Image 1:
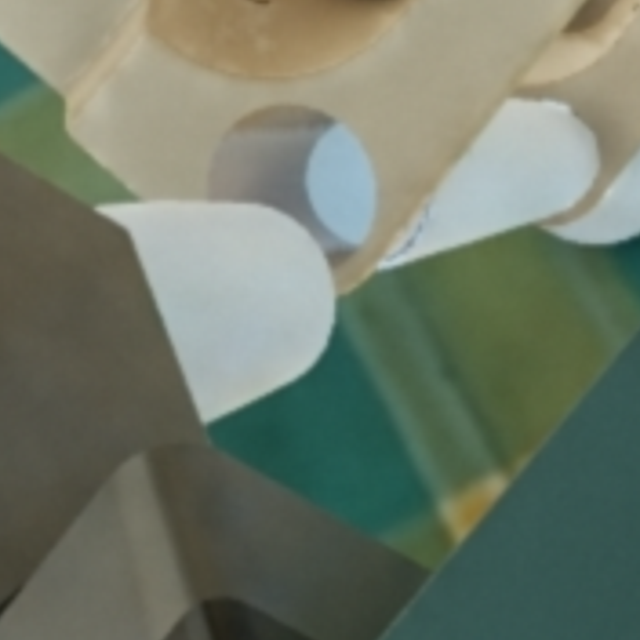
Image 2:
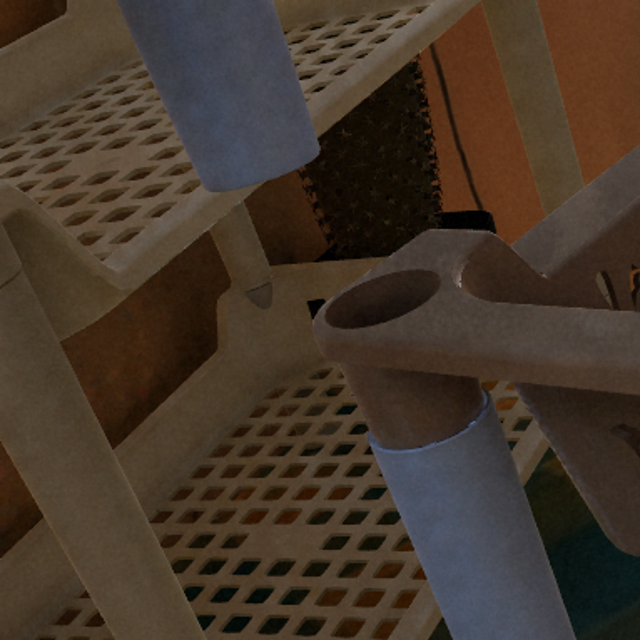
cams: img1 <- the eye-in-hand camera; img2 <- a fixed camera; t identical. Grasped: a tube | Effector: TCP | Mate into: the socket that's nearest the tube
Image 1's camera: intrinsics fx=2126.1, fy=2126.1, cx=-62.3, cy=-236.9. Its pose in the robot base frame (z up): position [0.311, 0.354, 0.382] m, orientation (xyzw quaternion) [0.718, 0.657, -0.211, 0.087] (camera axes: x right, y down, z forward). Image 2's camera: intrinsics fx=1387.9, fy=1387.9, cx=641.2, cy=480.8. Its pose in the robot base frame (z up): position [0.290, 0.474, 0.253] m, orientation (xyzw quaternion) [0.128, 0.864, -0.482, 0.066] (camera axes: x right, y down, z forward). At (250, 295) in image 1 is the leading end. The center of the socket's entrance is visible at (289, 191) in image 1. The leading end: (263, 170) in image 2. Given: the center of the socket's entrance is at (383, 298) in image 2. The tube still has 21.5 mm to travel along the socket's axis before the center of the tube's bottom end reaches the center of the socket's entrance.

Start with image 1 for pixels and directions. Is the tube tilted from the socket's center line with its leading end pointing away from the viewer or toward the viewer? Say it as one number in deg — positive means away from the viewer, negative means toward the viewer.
-5.1
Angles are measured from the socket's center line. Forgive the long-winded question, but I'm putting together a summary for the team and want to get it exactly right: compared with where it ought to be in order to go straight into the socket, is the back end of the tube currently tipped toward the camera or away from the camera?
Away
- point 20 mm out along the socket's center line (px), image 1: (226, 197)
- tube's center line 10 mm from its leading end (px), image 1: (203, 305)
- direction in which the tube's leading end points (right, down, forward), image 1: [0.50, 0.13, 0.86]
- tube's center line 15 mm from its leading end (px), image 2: (215, 50)
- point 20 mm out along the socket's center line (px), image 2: (330, 158)
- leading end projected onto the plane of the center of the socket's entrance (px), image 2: (324, 321)
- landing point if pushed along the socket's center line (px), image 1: (316, 279)
